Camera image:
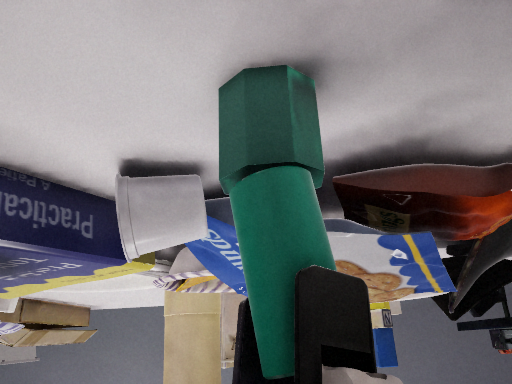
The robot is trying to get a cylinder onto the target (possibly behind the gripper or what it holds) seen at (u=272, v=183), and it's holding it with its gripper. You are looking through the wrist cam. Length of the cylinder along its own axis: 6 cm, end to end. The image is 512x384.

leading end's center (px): (269, 184)
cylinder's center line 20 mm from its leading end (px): (284, 238)
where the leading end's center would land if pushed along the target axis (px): (269, 175)
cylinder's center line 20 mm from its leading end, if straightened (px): (273, 239)
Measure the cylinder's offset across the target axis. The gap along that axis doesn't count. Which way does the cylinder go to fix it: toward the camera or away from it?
Away from the camera, 7.9 mm.
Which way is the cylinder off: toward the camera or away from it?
Toward the camera, 7.9 mm.
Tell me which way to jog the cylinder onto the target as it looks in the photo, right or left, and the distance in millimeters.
Right, 1.0 millimeters
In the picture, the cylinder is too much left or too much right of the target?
Too much left
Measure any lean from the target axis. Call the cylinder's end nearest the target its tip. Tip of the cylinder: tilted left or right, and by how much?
Left by 11°
